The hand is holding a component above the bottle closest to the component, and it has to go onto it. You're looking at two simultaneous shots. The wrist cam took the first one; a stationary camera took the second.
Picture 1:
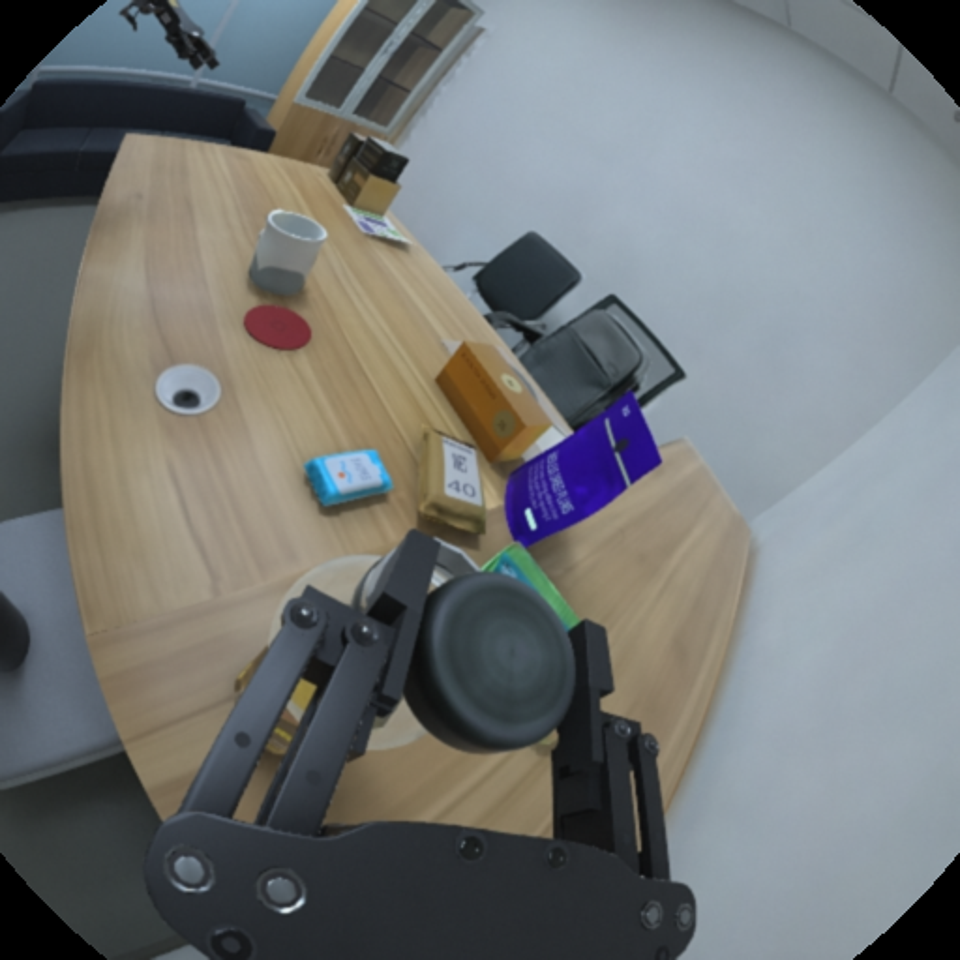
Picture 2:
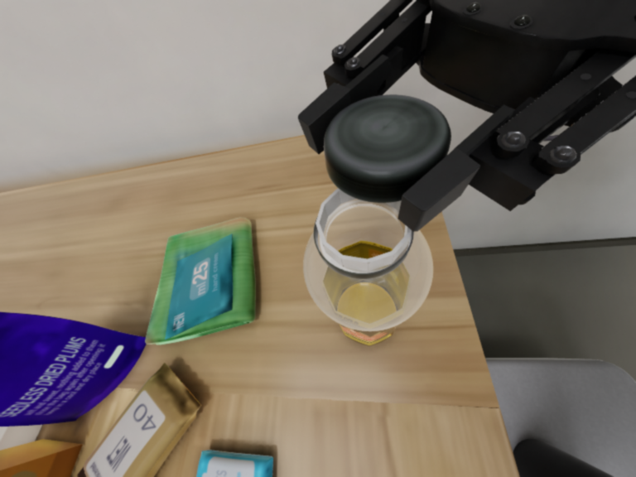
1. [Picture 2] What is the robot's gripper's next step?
Tilt the component's tail end 2° left, pivoting on its leading end. Shift the component 6.1 mm left and 20.7 mm toward the camera. Then guide it straight on.
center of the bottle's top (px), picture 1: (441, 595)
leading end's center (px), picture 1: (478, 667)
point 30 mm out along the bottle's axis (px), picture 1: (512, 542)
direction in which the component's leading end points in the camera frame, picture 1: [-0.54, 0.56, 0.63]
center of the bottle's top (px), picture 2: (362, 217)
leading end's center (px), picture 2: (381, 158)
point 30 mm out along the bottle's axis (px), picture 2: (360, 154)
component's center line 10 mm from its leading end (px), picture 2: (383, 135)
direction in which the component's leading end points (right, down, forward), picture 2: [0.16, 0.46, 0.87]
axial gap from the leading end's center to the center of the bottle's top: 8.7 mm
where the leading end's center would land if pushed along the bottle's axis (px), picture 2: (379, 174)
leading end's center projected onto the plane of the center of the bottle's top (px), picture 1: (458, 675)
